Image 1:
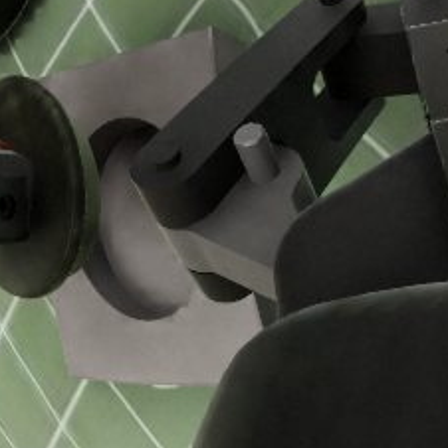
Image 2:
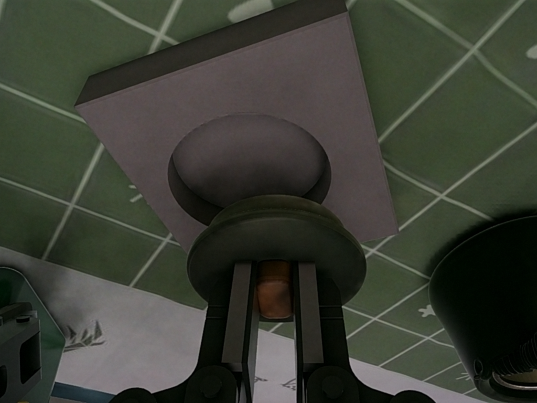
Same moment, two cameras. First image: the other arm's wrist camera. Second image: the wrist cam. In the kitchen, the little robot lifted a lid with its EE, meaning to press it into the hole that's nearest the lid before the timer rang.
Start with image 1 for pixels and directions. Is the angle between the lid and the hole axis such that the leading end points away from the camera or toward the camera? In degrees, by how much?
Away, 2 deg
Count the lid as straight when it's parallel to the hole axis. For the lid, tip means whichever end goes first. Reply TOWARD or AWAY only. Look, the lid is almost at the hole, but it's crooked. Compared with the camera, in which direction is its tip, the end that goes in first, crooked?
AWAY
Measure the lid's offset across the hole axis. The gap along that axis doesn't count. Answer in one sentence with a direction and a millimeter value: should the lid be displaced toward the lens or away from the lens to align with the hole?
It should be displaced 8.4 mm toward the lens.
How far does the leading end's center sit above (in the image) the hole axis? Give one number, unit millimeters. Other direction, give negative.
5.8
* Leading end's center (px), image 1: [45, 190]
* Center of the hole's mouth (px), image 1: [129, 218]
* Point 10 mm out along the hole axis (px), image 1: [107, 217]
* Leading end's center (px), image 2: [276, 243]
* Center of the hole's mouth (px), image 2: [249, 181]
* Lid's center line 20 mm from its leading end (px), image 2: [275, 292]
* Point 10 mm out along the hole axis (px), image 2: [249, 199]
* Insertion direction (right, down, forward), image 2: [-0.02, -0.71, 0.71]
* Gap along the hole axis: 27.9 mm
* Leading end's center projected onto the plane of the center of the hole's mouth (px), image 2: [274, 188]
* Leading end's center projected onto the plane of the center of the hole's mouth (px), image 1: [110, 198]
